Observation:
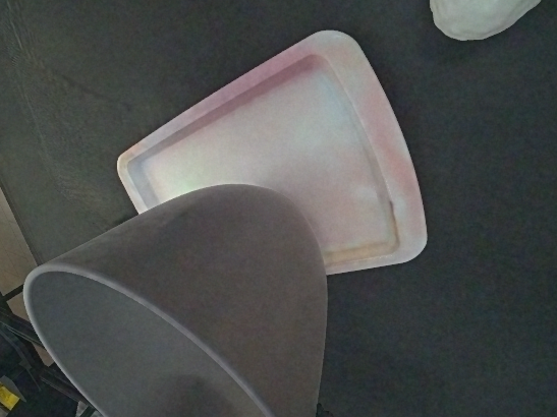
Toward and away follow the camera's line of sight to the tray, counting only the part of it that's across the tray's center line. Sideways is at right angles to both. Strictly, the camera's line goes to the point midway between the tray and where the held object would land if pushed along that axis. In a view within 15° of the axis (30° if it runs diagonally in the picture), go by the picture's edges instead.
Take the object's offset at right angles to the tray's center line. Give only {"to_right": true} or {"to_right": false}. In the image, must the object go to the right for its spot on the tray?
{"to_right": false}
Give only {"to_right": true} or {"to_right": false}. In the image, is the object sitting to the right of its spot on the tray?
{"to_right": true}
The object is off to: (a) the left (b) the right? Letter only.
b
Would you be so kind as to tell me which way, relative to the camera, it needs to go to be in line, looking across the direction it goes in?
Toward the camera
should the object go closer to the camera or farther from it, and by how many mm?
closer to the camera, 6.9 mm
